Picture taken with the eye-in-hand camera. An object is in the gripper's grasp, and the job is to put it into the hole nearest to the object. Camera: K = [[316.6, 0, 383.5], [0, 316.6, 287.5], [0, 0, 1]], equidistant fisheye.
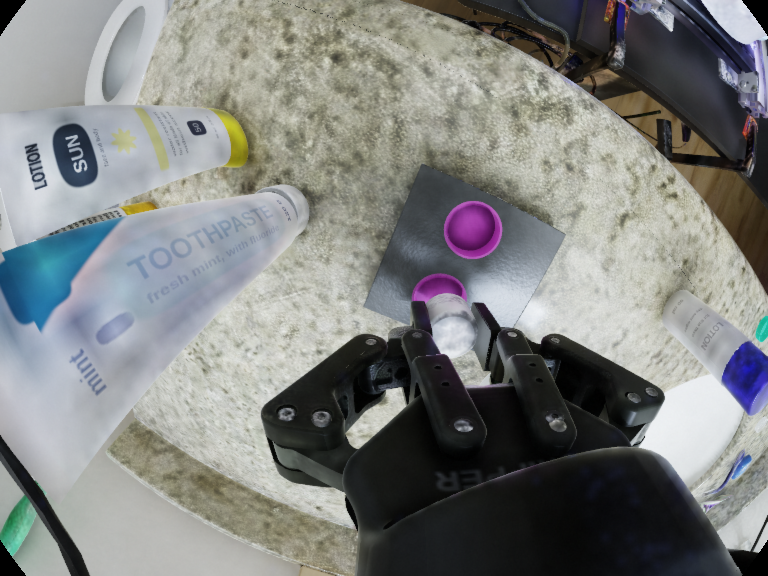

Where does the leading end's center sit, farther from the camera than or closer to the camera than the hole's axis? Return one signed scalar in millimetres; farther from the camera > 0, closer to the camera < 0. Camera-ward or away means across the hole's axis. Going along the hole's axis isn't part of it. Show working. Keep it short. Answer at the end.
Leading end at [445, 316], hole at [439, 299]
Gap along the axis ≈ 16.3 mm
Pushed straight in, it lands at [444, 304]
Its miss has a component of 5.2 px farther from the camera
Scale that way ≈ 1.5 px/mm
Offset = 5.2 / 1.5 = 3.5 mm
Answer: 3.5
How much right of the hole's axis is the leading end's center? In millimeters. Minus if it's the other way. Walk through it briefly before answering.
Leading end at [445, 316], hole at [439, 299]
Gap along the axis ≈ 16.3 mm
Pushed straight in, it lands at [444, 304]
Its miss has a component of 4.5 px right
Scale that way ≈ 1.65 px/mm
Offset = 4.5 / 1.65 = 2.7 mm
Answer: 2.7
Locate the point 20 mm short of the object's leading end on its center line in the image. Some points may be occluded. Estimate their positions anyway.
[451, 334]
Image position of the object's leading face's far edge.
[447, 338]
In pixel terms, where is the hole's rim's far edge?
[441, 322]
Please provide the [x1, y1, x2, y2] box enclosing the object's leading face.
[420, 293, 470, 338]
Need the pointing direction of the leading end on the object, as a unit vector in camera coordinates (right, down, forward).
[0.02, -0.37, 0.93]
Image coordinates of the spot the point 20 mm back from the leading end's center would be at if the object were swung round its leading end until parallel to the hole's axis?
[447, 335]
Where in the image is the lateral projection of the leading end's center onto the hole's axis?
[440, 311]
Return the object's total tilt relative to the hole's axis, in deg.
6°
